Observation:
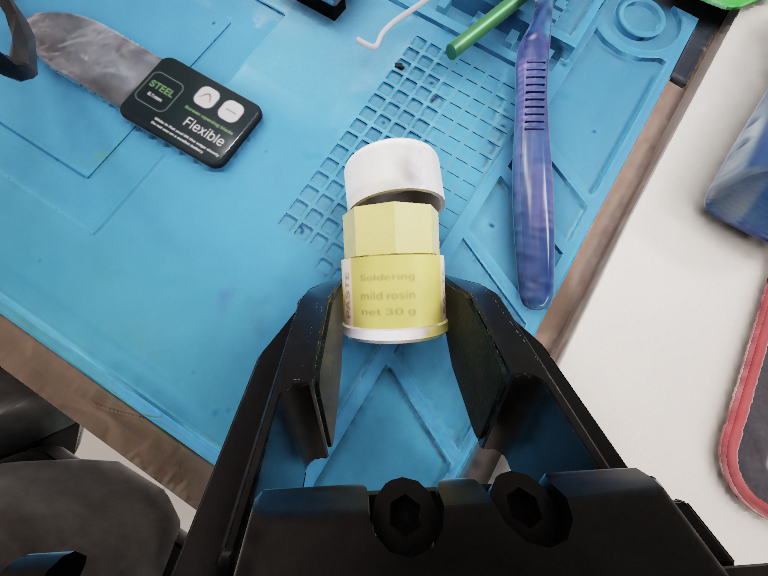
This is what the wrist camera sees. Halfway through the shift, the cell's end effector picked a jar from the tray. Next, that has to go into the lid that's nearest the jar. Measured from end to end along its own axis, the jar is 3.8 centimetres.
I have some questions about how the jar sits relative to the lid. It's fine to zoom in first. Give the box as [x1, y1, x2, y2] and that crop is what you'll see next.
[220, 40, 530, 350]
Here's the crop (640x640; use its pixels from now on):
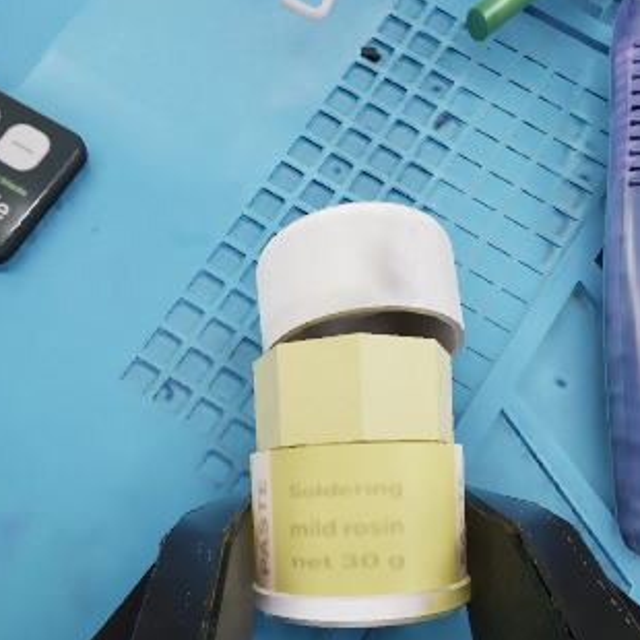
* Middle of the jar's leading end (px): (352, 359)
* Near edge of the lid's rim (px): (360, 312)
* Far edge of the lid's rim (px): (367, 389)
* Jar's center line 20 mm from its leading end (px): (357, 488)
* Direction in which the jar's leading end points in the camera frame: [-0.04, -1.00, -0.04]
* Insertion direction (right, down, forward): [-0.11, -0.98, 0.15]
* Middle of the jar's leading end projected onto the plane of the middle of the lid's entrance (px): (349, 332)
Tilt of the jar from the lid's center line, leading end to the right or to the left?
Right
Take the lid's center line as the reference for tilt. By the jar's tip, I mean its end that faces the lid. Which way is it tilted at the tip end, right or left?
right
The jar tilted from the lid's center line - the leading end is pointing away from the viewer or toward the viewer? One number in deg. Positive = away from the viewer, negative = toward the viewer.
-11
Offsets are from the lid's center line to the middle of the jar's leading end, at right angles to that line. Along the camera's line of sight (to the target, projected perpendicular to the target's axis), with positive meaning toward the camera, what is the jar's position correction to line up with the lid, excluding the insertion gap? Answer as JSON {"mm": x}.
{"mm": -10}
